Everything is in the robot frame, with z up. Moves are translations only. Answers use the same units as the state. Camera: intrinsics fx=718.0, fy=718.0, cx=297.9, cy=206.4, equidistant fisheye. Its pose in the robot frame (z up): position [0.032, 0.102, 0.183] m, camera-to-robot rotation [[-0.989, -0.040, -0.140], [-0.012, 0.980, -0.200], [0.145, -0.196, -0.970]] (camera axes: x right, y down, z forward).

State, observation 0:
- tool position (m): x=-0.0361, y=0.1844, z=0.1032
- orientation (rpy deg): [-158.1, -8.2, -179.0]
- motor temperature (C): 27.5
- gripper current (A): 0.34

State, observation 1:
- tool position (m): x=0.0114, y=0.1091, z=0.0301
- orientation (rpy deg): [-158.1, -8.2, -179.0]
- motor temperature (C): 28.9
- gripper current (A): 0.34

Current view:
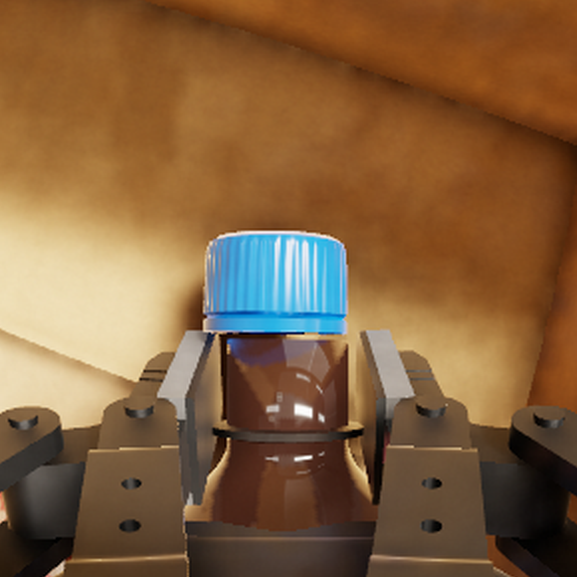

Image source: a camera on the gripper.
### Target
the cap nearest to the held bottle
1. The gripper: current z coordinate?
0.0301 m

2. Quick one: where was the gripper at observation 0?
x=-0.0361, y=0.1844, z=0.1032

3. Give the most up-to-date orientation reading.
[-158.1, -8.2, -179.0]
